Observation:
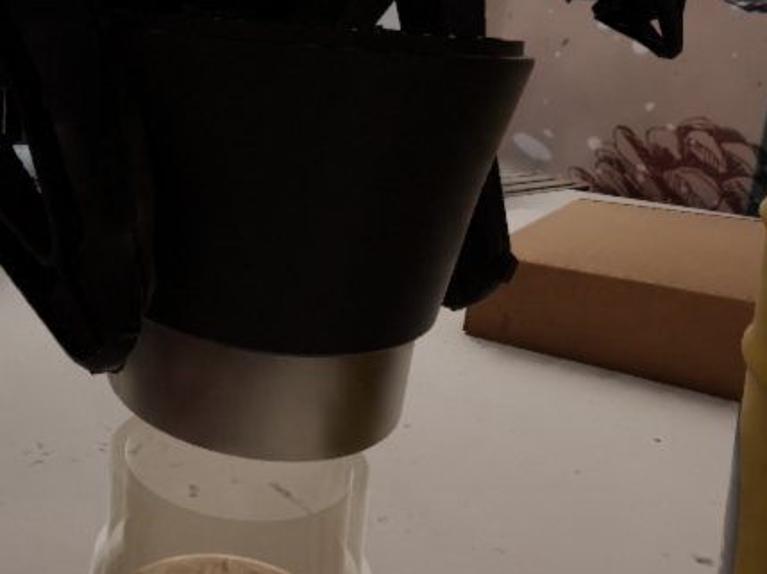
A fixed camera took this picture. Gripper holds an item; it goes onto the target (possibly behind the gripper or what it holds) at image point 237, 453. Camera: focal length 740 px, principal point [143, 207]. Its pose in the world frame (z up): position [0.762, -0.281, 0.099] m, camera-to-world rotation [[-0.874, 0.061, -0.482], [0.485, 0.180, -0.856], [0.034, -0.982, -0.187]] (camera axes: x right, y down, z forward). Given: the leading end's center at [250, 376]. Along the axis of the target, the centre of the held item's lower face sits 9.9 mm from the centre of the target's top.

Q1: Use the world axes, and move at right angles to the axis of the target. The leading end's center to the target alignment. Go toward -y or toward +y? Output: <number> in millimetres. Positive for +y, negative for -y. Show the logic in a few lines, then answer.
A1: Move to the right ≈ -1.3 mm, along [-0.78, 0.62, 0.00]
Move away from the viewer ≈ -6.7 mm, along [-0.62, -0.78, 0.00]
y: -1.3 × 0.62 + -6.7 × -0.78 = 4.4 mm
Answer: +4.4
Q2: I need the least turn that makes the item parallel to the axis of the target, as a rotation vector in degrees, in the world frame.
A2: [5, 0, 0]
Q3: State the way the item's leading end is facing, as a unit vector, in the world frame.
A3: [0.00, -0.09, -1.00]
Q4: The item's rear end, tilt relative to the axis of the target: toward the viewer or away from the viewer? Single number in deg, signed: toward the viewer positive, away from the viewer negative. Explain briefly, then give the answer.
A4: If it were straight, the item would be seen about 67° from end-on
It's seen about 63° from end-on
Its rear end leans 67 - 63 = 4° toward the viewer, so its leading end points away from the viewer
Answer: +4
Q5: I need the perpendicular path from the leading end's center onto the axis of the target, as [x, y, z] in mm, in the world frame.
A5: [5.2, 4.4, 0.0]
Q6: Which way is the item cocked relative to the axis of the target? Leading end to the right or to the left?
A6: left
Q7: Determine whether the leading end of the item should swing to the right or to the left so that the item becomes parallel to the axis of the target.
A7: right
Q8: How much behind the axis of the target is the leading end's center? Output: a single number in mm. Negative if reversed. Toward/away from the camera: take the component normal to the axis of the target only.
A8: +6.7
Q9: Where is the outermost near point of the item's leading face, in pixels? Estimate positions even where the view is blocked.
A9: [245, 459]
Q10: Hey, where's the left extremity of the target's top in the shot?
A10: [110, 438]
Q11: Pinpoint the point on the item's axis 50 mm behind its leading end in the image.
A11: [289, 63]
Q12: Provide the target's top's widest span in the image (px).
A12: 264 px
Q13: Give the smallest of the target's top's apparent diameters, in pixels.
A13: 133 px
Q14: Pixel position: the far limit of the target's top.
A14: [241, 397]
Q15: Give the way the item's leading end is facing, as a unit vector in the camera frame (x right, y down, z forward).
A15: [-0.07, 0.96, 0.26]
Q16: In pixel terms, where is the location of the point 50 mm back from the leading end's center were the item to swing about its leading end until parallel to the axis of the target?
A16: [271, 62]
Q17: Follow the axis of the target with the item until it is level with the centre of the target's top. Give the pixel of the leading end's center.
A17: [246, 433]
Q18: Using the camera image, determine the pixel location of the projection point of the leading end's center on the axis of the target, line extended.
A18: [240, 393]
